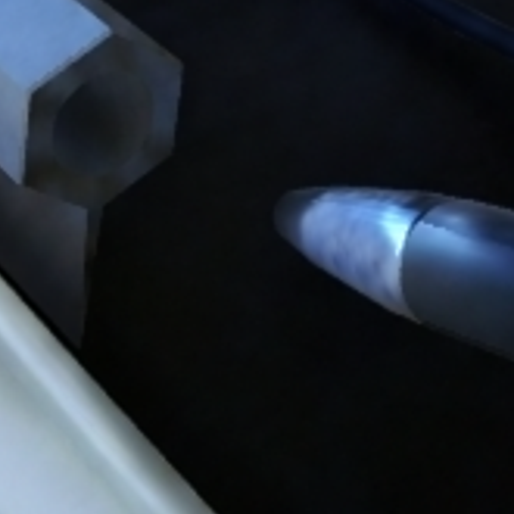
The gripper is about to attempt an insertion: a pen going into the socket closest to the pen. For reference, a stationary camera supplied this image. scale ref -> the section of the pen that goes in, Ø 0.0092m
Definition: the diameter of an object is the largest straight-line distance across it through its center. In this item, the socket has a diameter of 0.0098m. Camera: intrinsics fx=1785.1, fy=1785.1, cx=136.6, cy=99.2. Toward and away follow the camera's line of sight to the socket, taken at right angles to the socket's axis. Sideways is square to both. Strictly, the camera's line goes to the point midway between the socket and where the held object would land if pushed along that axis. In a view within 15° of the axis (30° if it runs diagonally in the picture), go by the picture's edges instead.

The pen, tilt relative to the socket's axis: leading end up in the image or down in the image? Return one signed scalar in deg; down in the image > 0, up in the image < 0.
10.7
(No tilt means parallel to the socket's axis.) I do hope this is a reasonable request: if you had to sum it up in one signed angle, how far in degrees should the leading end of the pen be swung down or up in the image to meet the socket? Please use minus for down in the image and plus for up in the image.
+10.7°
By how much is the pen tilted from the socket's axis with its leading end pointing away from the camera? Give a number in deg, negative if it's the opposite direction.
19.9
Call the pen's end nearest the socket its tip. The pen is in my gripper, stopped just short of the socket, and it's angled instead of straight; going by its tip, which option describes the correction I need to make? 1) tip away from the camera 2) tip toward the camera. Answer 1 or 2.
2
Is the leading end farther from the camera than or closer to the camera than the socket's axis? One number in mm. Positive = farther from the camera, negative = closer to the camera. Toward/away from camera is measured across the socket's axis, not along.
7.3
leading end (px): (295, 214)
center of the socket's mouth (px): (103, 124)
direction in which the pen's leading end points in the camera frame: [-0.42, -0.10, 0.90]
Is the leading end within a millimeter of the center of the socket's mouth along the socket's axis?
no
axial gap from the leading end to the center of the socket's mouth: 16.0 mm
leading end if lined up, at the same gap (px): (210, 218)
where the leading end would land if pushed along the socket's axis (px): (185, 124)
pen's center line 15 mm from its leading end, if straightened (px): (416, 314)
